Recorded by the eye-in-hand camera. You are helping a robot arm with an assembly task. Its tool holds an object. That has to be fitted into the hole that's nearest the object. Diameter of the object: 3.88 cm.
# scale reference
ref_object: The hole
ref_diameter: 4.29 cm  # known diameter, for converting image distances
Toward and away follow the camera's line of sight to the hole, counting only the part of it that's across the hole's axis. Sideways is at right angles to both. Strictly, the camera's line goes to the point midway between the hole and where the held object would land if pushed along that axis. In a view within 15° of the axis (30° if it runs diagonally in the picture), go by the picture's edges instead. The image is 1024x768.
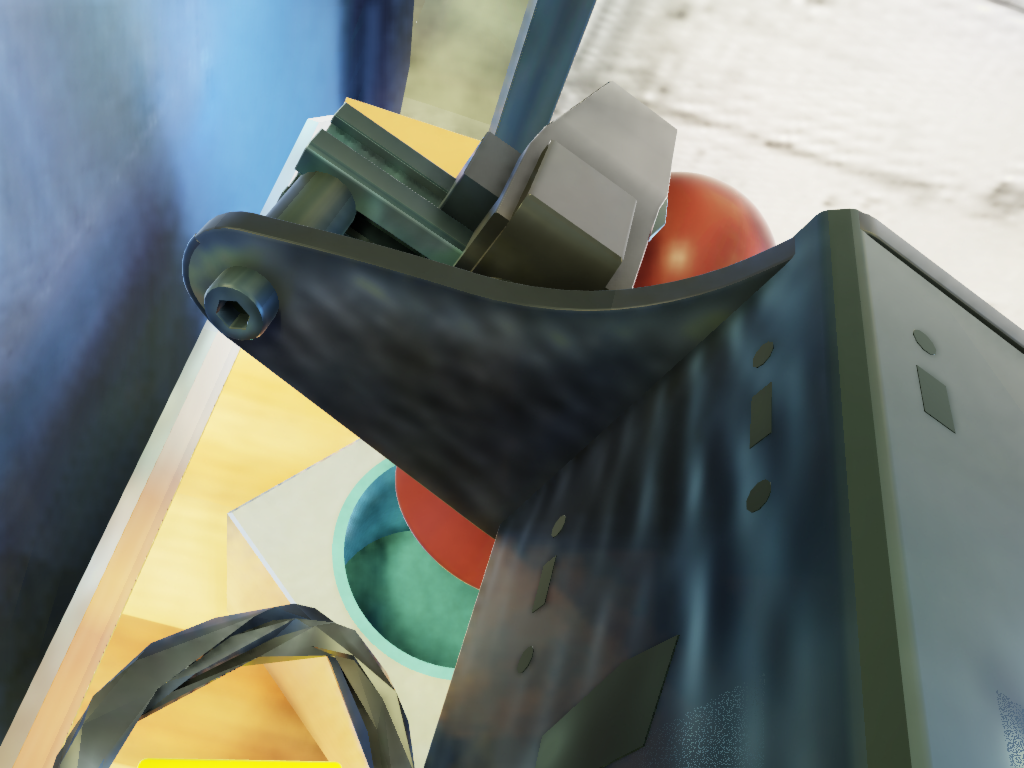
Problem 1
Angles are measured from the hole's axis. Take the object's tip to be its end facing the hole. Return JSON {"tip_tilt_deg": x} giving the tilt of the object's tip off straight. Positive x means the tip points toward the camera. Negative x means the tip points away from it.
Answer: {"tip_tilt_deg": 20}
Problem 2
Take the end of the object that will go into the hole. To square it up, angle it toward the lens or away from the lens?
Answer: Away from the lens
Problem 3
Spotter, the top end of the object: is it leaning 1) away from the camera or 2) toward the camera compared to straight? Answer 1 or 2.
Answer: 1
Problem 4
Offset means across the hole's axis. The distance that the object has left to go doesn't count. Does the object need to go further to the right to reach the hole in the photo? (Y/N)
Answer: N
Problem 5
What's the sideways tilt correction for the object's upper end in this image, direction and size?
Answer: Left, 7°
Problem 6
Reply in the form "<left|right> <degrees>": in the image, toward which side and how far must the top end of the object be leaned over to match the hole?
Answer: left 7
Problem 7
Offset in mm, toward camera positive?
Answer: -5.7 mm
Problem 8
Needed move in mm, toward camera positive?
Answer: 5.7 mm
